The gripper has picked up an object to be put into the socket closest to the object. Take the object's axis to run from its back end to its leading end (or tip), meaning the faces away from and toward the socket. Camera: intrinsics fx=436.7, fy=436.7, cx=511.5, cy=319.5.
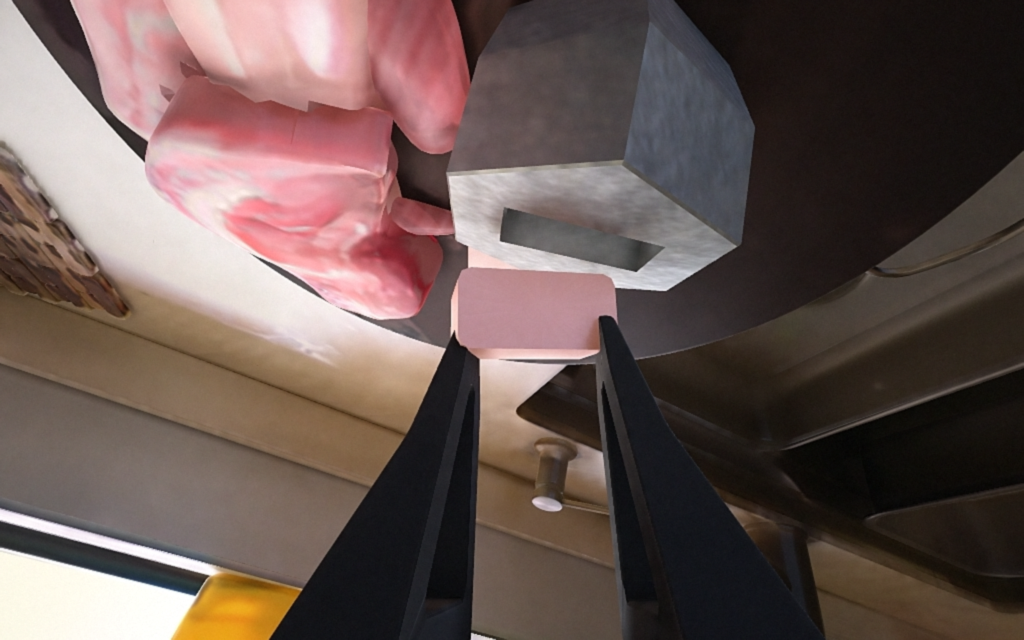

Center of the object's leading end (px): (528, 282)
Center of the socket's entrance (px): (575, 243)
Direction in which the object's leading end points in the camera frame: [-0.02, -0.98, 0.20]
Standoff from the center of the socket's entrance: 12 mm
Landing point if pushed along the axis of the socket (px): (538, 240)
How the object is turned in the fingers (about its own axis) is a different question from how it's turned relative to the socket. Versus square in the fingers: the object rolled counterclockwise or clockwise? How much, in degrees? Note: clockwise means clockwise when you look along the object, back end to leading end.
Clockwise, 17 degrees
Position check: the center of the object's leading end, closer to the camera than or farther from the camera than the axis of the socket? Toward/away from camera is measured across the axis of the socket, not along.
Farther
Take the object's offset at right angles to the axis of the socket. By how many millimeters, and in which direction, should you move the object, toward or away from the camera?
3 mm toward the camera
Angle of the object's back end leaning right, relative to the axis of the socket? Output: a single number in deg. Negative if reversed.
14
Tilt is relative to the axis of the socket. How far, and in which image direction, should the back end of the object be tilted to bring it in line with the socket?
14° to the left
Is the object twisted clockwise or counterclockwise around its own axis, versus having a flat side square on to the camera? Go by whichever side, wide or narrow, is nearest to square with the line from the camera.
Clockwise
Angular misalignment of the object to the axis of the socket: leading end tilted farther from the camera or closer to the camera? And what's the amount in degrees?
Closer, 1 degree
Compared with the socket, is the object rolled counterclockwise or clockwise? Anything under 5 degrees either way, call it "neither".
Clockwise
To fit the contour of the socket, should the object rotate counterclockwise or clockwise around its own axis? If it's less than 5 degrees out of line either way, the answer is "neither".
Counterclockwise
